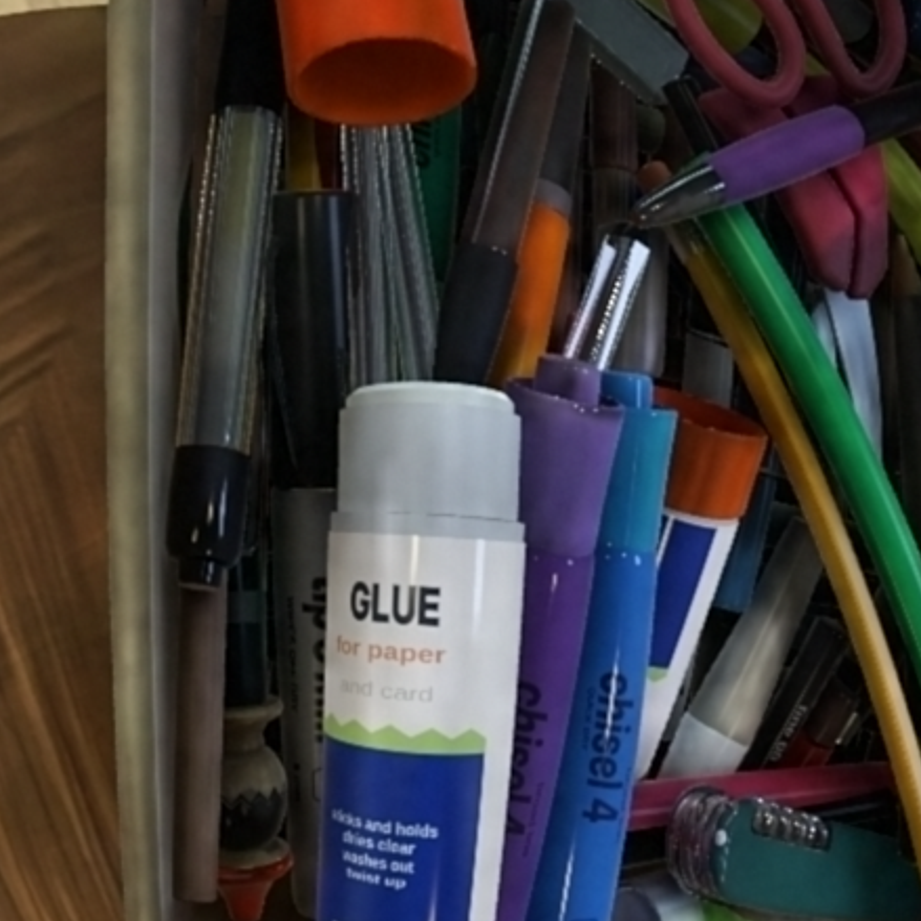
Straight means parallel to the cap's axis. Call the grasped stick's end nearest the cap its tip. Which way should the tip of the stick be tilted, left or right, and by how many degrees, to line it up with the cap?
Left, 6 degrees
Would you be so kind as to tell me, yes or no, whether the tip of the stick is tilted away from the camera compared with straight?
No
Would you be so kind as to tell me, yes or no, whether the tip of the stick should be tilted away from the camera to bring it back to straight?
Yes
